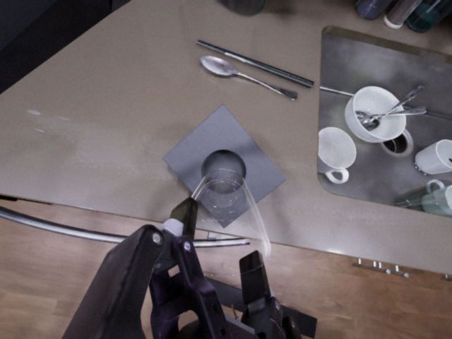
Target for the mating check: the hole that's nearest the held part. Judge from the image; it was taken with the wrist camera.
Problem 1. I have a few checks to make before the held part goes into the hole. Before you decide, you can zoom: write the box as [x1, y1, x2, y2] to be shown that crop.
[140, 110, 310, 280]
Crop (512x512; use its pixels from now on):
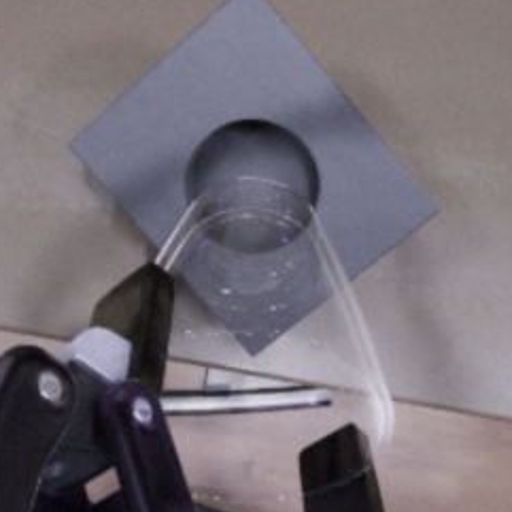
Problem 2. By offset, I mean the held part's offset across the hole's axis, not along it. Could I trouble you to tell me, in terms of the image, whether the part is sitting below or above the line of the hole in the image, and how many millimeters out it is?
Below, 9.4 mm
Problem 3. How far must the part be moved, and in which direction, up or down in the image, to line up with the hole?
9.4 mm up
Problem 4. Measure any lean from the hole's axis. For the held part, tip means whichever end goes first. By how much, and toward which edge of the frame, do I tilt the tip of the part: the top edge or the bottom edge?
27° toward the bottom edge
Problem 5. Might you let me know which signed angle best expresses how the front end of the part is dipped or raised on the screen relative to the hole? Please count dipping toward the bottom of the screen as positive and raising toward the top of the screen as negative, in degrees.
-27°
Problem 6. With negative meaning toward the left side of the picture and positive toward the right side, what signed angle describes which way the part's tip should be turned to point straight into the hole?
+3°
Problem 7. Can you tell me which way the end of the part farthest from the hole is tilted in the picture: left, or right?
Right
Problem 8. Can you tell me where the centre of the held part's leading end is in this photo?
(250, 228)
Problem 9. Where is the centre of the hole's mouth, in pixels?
(251, 187)
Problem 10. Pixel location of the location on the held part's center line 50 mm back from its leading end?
(246, 343)
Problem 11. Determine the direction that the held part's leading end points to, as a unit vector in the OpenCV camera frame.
[0.01, -0.59, 0.81]
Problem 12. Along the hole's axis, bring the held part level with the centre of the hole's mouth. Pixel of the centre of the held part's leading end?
(256, 211)
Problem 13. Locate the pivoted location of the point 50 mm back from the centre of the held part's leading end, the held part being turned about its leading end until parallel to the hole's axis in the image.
(234, 271)
